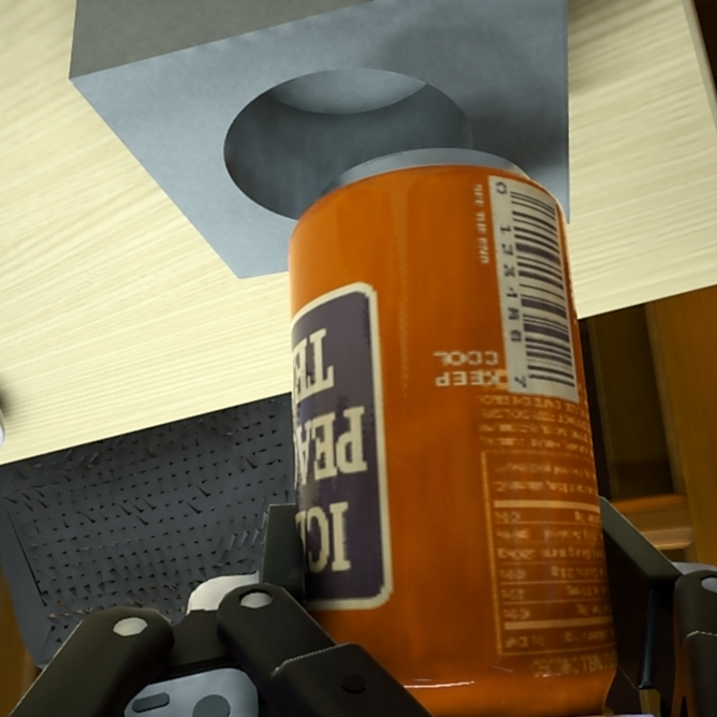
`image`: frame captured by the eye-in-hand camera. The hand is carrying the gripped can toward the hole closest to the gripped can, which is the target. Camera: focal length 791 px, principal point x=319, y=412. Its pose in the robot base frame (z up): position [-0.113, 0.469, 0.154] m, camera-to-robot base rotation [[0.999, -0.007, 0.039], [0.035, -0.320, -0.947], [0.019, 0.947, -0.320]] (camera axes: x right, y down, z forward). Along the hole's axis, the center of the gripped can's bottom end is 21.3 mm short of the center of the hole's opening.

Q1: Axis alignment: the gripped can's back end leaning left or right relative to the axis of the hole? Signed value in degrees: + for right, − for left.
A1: 0
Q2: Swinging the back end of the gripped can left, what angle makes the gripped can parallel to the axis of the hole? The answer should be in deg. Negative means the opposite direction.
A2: 0
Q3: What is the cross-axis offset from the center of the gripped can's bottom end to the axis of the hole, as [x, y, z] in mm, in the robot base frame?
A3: [-14.4, -12.6, 0.0]
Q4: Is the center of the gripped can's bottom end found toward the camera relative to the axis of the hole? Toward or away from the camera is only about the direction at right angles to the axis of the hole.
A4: Yes
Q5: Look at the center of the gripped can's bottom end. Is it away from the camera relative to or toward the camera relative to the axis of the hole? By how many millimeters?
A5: Toward, 11 mm
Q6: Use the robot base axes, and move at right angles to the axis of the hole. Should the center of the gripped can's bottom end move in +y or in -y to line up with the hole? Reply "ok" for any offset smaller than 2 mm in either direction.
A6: -y
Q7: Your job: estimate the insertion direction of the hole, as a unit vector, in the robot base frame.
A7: [0.00, 0.00, -1.00]
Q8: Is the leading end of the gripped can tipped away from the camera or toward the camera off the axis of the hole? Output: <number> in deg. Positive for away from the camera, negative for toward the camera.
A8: -5
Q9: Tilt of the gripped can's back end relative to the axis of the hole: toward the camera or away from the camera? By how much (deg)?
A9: Away, 5 degrees
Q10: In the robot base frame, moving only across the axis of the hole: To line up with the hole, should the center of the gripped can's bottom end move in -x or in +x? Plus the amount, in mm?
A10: -x, 14 mm
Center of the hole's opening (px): x=347, y=158
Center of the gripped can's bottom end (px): x=421, y=206
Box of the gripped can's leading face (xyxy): [311, 144, 534, 252]
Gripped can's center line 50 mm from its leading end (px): x=437, y=434
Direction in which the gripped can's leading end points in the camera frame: [-0.04, -0.97, 0.23]
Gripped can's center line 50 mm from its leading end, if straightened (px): x=436, y=428
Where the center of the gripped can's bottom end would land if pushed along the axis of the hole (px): x=415, y=123
